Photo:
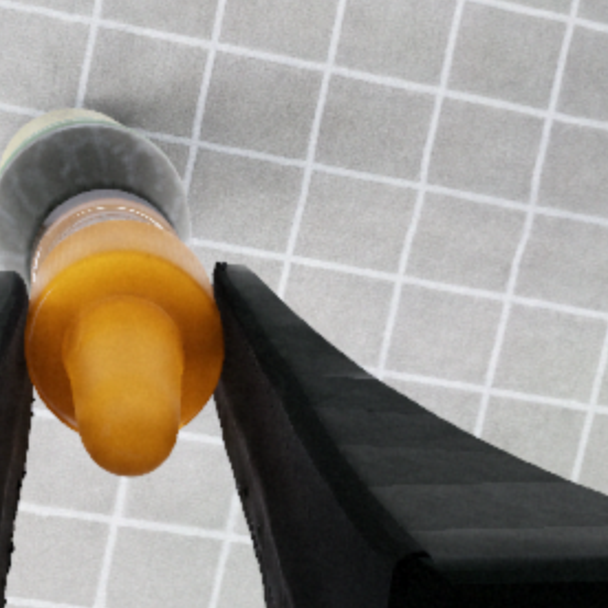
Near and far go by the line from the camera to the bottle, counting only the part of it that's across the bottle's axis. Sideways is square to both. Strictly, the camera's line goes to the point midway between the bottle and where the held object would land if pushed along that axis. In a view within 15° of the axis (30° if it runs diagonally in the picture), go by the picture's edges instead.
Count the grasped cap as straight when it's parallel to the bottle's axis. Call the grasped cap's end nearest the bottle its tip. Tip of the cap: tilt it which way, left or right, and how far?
6.0° to the left
